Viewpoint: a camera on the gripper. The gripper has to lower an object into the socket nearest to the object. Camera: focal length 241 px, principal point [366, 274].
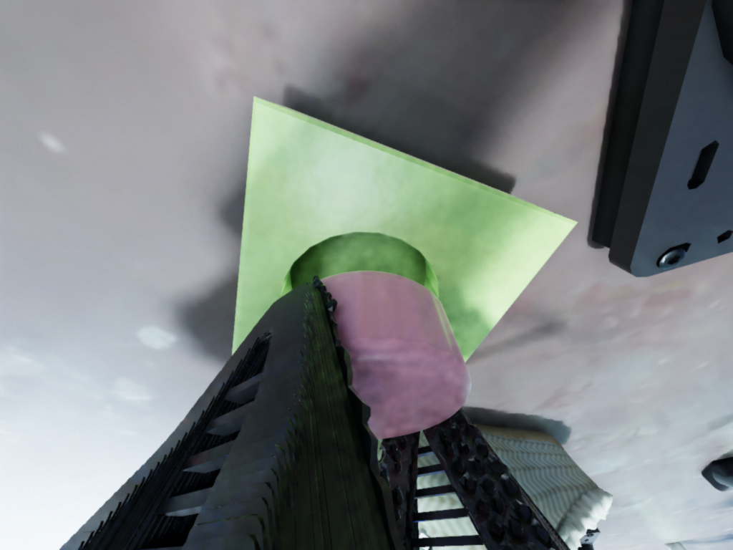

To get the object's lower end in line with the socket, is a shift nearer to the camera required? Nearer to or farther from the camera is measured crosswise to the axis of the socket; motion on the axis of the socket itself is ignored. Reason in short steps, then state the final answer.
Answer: Leading end at [362, 328], socket at [361, 305]
Gap along the axis ≈ 7.7 mm
Pushed straight in, it lands at [361, 312]
Its miss has a component of 7.5 px further from the camera
Scale that way ≈ 2.18 px/mm
Offset = 7.5 / 2.18 = 3.4 mm
Answer: yes
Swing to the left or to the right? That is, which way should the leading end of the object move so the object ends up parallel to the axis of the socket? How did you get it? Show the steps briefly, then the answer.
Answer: Leading end at [362, 328]
20 mm back along its center line: [365, 389]
If it were straight, that would be at [367, 382]
The difference has a component of 2.0 px to the left
At about 3.75 px/mm, that's 2.0 / 3.75 = 0.5 mm
Its tail end leans asin(0.5 / 20) = 1° that way, so its leading end points to the right
Answer: left
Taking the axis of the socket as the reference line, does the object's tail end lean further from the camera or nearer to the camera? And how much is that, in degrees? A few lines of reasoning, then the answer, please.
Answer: If it were straight, the object would be seen about 44° from end-on
It's seen about 54° from end-on
Its tail end leans 54 - 44 = 10° further from the camera, so its leading end points nearer to the camera
Answer: further, 10°
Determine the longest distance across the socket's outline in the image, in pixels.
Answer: 158 px
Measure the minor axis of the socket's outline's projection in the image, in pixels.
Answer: 126 px
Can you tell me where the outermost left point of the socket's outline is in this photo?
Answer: [283, 312]
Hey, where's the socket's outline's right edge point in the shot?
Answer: [438, 298]
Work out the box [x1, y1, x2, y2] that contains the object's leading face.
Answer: [281, 267, 441, 367]
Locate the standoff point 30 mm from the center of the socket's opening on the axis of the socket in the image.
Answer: [368, 381]
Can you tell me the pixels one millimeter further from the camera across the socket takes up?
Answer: 2.2
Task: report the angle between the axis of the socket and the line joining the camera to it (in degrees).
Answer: 39°
